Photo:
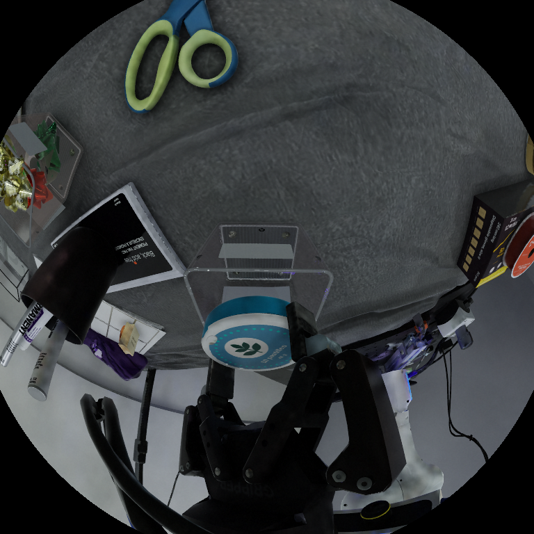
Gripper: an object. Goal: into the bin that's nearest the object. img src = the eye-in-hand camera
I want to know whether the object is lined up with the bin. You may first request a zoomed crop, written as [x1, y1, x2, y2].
[140, 170, 380, 410]
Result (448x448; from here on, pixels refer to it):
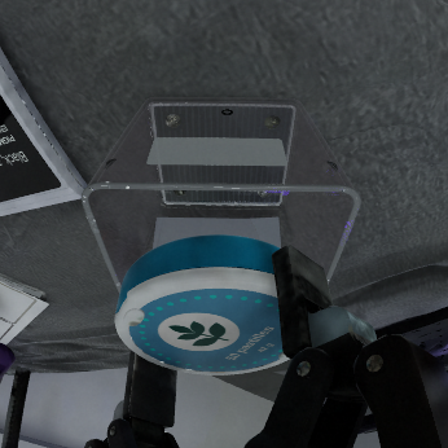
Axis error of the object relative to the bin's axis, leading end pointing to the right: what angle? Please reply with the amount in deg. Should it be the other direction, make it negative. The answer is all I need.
-1.3
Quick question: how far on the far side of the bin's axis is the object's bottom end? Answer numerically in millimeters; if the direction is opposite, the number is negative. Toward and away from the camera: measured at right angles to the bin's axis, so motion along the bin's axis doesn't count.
-0.5
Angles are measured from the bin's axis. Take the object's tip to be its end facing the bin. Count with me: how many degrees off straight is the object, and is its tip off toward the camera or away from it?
5.5 degrees, away from the camera.
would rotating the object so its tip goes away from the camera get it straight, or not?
no
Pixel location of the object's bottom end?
(217, 294)
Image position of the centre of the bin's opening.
(220, 270)
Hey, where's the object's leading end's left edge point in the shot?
(127, 292)
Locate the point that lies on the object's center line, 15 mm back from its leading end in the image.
(218, 326)
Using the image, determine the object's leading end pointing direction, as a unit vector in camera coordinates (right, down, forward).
[-0.04, -0.62, 0.78]
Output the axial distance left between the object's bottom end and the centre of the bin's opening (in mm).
12.1
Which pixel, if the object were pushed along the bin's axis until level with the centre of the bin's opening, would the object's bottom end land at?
(218, 270)
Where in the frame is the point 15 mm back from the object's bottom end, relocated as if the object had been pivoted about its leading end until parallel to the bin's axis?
(217, 327)
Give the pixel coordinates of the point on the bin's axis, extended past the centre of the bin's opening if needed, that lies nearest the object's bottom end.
(220, 295)
